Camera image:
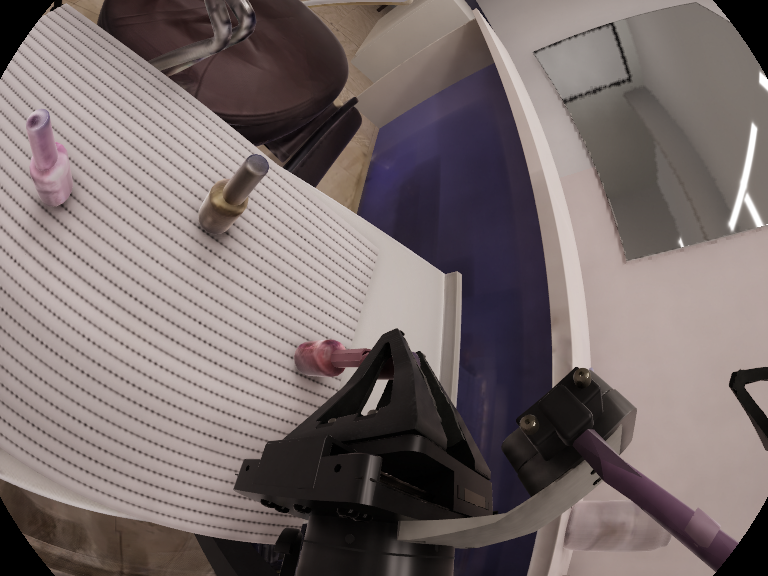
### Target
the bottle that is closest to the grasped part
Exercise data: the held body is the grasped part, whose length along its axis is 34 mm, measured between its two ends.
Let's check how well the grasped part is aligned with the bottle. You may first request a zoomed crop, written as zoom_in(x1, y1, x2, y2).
zoom_in(310, 330, 410, 430)
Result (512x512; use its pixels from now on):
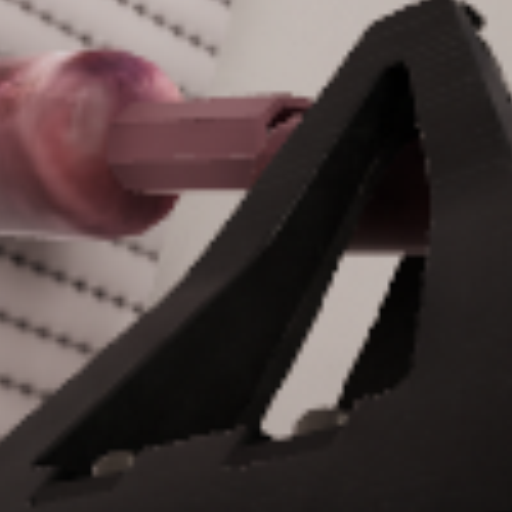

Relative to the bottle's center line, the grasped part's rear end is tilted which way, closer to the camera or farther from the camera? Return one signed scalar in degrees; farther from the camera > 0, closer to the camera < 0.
+0.6

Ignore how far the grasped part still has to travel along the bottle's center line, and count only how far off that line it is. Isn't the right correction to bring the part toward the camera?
No

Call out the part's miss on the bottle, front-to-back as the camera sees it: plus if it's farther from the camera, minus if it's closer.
-3.5 mm

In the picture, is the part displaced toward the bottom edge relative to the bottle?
Yes

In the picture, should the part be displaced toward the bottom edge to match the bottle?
No

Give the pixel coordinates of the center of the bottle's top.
(293, 143)

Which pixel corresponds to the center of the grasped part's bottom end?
(297, 186)

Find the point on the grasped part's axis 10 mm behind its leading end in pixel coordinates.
(360, 185)

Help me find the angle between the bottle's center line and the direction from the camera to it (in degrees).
43.0

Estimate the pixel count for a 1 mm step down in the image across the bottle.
8.3

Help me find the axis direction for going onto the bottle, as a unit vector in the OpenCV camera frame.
[-0.72, 0.19, 0.67]

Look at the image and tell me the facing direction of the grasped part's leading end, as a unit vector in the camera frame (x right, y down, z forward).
[-0.73, 0.19, 0.66]

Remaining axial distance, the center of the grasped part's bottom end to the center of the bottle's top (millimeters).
4.3 mm

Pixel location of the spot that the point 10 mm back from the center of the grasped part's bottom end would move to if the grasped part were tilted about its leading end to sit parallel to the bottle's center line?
(359, 185)

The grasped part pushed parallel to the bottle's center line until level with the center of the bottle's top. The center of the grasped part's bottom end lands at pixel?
(273, 186)
